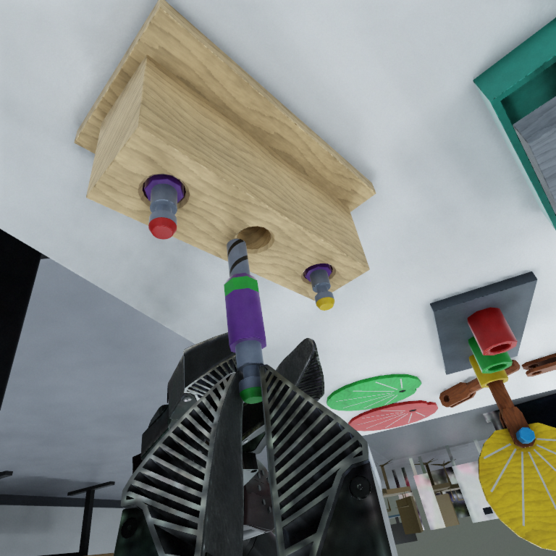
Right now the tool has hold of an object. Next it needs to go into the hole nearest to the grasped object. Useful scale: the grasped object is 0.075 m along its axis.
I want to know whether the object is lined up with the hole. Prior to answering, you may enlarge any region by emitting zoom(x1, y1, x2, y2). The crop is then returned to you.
zoom(170, 190, 300, 320)
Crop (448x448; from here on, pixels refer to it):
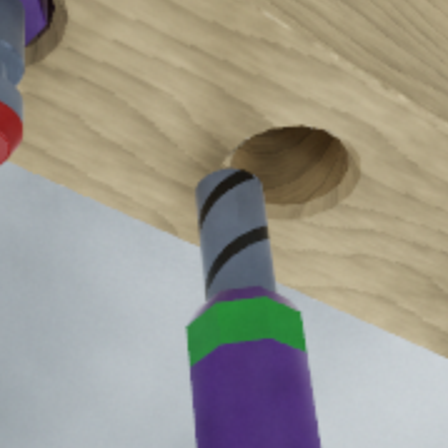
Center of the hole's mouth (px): (290, 174)
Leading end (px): (226, 174)
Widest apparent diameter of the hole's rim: 133 px
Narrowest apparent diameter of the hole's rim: 87 px
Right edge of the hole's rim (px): (357, 167)
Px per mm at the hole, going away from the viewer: 4.8
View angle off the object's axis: 49°
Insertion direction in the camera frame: [-0.14, -0.81, 0.57]
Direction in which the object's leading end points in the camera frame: [-0.15, -0.81, 0.57]
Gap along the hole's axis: 2 mm
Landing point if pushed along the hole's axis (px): (226, 166)
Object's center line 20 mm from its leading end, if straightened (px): (238, 294)

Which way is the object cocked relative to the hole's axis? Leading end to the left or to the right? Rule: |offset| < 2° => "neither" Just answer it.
neither

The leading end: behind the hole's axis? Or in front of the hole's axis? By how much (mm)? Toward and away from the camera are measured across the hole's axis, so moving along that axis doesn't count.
3 mm in front

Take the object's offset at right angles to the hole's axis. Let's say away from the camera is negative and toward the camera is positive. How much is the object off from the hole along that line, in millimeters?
+3 mm

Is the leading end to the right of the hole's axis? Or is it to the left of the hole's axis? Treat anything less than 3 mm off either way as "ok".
Left

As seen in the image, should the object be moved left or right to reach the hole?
Right
